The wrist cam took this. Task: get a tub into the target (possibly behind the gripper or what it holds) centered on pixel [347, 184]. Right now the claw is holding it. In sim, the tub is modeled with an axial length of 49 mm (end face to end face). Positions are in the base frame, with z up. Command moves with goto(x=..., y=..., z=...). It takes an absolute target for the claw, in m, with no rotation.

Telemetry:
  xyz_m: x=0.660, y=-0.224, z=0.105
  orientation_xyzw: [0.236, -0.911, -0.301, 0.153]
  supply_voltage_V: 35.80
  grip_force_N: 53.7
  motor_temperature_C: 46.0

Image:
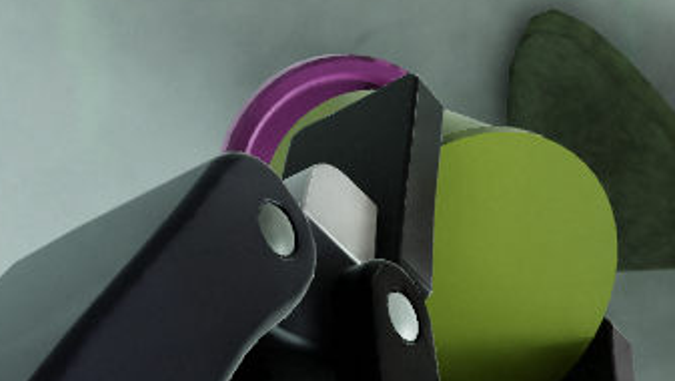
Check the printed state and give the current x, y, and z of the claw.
x=0.660, y=-0.224, z=0.105
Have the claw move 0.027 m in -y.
goto(x=0.660, y=-0.251, z=0.105)
